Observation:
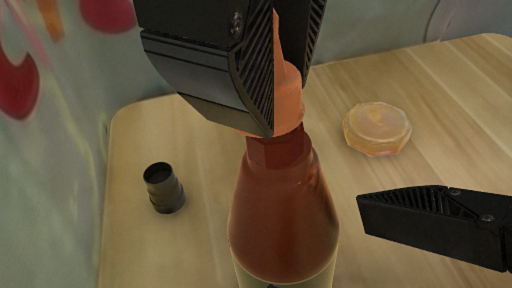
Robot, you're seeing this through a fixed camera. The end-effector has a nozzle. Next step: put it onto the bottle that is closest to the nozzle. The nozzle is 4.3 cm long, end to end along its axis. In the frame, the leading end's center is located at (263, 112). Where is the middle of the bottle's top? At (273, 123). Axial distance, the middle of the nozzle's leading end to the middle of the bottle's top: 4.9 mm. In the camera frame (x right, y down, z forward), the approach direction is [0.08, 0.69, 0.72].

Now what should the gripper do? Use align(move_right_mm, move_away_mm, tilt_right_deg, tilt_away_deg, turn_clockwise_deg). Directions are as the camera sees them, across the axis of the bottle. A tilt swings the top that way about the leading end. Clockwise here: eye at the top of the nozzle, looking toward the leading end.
align(3.6, -1.6, -3, -6, 0)
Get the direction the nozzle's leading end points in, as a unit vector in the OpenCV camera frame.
[0.03, 0.75, 0.66]
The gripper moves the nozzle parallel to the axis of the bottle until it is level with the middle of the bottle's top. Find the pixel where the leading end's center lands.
(264, 121)
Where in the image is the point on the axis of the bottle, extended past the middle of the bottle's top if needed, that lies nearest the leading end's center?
(272, 114)
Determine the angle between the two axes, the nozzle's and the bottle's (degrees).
6.1°
